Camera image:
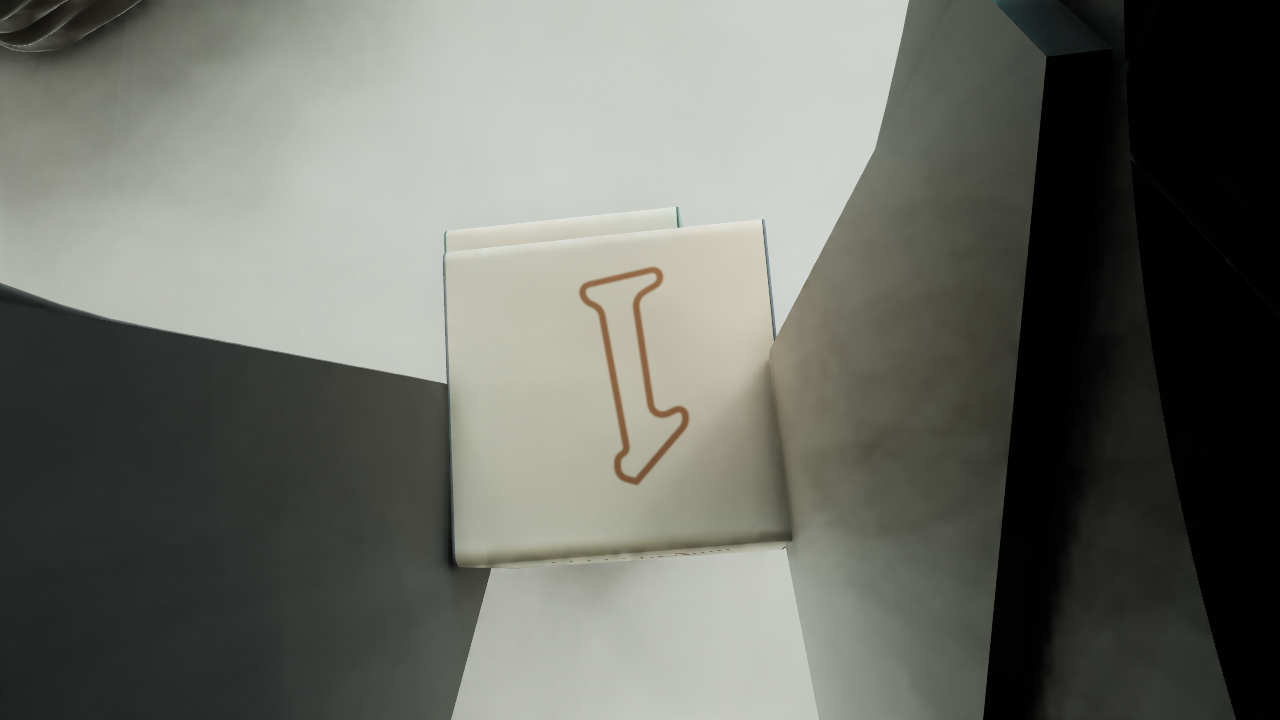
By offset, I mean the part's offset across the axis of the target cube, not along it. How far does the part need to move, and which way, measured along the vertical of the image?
13.3 mm toward the top

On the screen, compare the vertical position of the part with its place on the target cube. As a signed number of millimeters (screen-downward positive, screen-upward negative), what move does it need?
-13.3 mm

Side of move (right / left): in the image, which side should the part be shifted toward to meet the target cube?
Left

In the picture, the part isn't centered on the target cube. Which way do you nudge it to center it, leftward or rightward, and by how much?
Leftward, 9.6 mm
